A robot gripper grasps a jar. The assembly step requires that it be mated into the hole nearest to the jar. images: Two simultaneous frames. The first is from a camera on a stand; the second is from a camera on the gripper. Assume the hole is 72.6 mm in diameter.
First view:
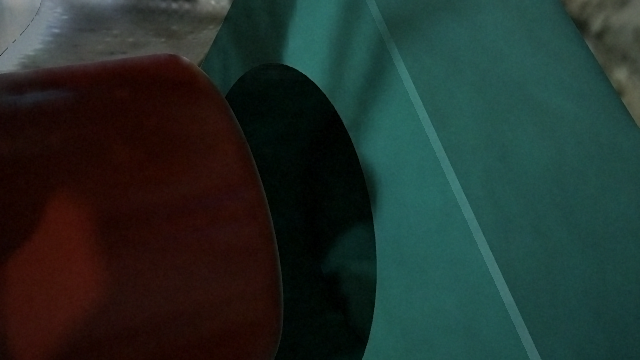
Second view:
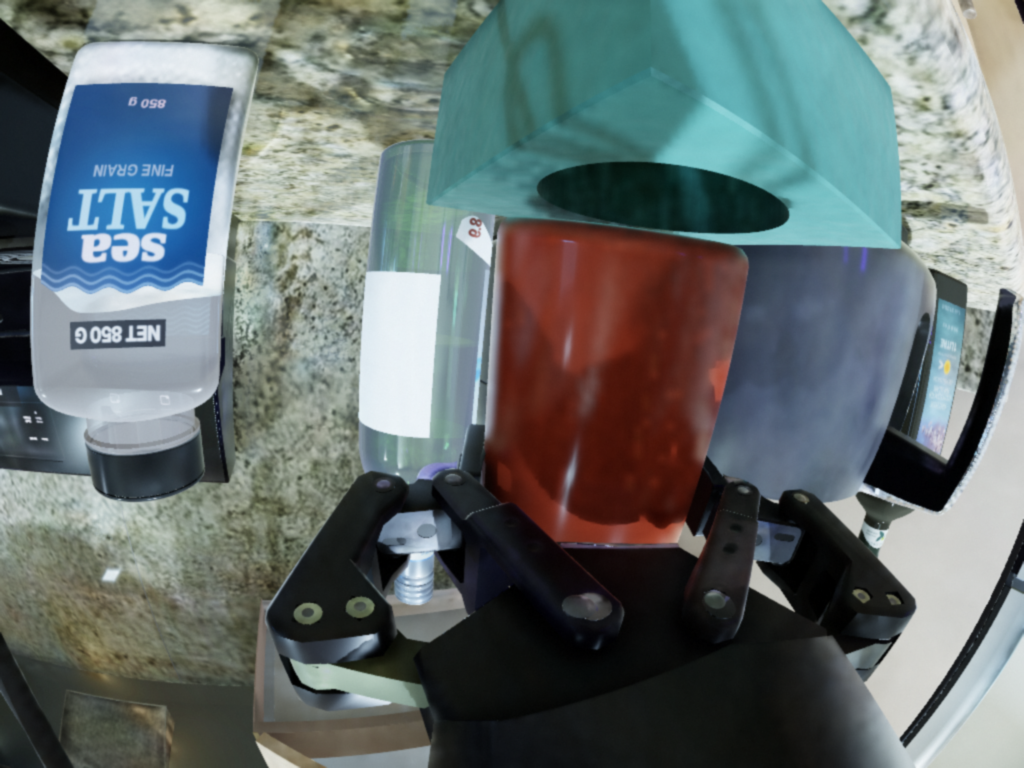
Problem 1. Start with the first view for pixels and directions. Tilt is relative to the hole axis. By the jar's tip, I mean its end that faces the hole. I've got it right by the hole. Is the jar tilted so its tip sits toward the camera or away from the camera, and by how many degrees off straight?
Tip toward the camera, 6°
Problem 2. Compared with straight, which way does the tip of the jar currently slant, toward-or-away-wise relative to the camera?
Toward the camera
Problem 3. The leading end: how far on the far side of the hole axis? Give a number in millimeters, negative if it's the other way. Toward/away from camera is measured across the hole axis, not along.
8.7
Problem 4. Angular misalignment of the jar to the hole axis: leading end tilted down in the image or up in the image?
Up
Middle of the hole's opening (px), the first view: (268, 235)
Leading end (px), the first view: (214, 216)
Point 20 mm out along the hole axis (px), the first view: (178, 247)
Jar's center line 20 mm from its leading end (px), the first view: (122, 241)
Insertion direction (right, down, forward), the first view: [0.83, -0.06, 0.56]
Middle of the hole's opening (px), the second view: (662, 205)
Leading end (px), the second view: (625, 227)
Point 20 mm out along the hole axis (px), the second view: (657, 273)
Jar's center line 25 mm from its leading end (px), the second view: (615, 311)
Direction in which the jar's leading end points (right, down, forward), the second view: [0.07, -0.93, -0.36]
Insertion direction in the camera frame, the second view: [0.10, -0.98, -0.18]
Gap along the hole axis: 8.0 mm
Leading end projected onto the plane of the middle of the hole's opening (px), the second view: (627, 200)
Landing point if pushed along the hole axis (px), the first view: (247, 213)
